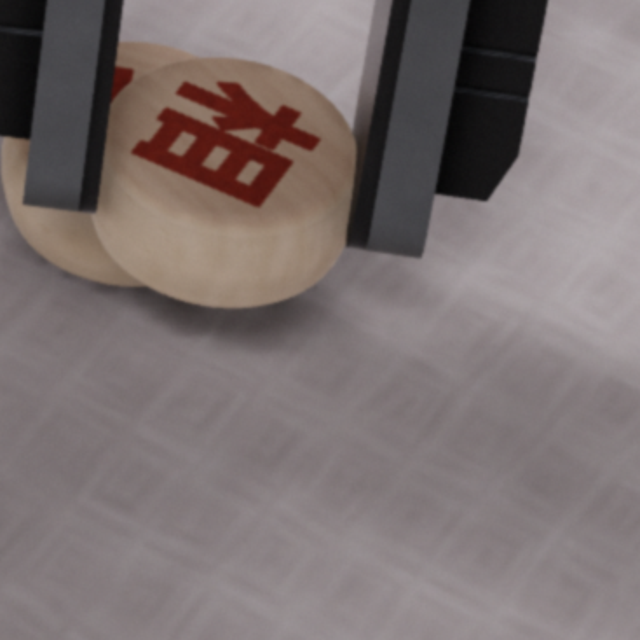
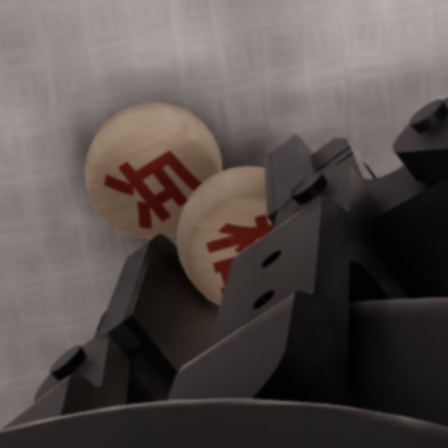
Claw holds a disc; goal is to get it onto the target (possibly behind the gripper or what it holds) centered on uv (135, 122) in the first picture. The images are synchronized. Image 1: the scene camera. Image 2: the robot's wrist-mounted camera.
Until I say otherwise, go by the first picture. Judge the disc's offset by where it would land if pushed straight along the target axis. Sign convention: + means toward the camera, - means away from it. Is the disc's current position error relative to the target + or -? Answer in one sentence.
The error is +.
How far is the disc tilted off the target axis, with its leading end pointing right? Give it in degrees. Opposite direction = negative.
-3
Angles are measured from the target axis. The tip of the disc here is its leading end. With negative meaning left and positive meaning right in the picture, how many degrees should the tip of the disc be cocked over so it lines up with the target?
3°
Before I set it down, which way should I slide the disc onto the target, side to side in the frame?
Left
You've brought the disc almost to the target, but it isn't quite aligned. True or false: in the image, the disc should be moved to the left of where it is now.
True
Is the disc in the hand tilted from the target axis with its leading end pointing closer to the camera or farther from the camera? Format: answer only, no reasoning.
closer
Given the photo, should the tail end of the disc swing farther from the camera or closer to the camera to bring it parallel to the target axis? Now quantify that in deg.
closer, 3 degrees
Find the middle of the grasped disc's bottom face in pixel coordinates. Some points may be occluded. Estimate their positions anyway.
[217, 224]
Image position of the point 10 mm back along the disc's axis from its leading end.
[229, 143]
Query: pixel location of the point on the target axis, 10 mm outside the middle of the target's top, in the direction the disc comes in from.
[141, 45]
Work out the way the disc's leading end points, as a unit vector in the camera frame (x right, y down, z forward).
[-0.08, 0.77, 0.64]
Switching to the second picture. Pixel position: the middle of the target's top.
[155, 186]
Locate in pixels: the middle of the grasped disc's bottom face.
[244, 222]
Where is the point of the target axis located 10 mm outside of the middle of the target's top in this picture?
[157, 216]
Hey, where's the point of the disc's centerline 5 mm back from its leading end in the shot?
[247, 236]
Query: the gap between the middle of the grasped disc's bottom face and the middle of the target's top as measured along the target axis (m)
0.0027 m
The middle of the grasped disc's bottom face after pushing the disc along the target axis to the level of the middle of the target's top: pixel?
[242, 214]
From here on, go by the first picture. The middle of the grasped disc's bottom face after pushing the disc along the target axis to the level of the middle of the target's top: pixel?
[215, 245]
